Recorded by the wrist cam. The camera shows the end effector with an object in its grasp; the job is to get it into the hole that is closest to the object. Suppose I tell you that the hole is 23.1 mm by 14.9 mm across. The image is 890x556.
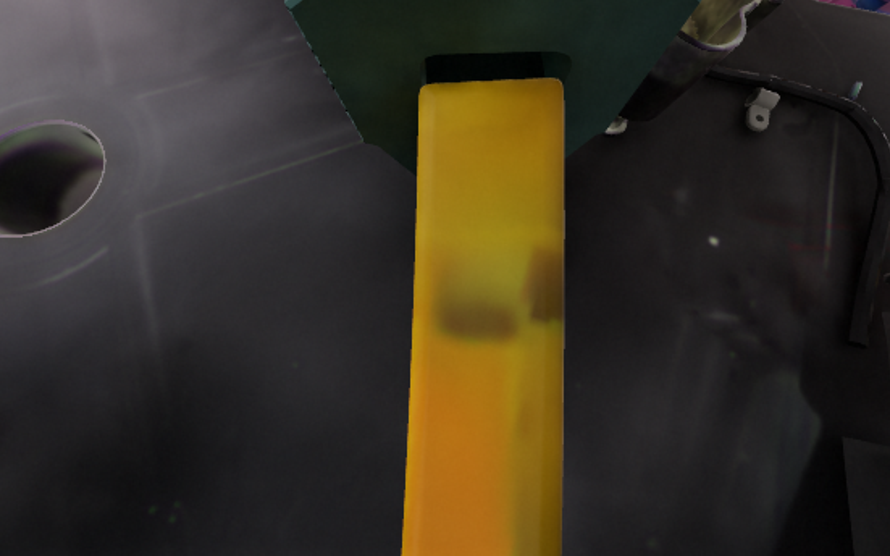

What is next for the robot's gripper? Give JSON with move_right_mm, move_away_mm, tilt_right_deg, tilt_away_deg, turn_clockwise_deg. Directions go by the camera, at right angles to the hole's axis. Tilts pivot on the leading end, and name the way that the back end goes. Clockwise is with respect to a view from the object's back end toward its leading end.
{"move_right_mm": 0.3, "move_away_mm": 1.6, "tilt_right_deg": 9, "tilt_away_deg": -10, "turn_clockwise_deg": 8}

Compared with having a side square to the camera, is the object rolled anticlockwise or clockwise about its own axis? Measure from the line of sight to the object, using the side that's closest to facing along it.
Anticlockwise
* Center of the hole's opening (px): [494, 89]
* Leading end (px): [493, 95]
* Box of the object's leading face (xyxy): [417, 71, 565, 114]
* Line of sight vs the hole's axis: 51.1°
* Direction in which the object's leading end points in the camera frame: [0.05, -1.00, 0.08]
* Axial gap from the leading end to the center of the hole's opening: 2.5 mm
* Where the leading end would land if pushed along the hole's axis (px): [491, 82]
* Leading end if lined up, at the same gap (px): [495, 102]
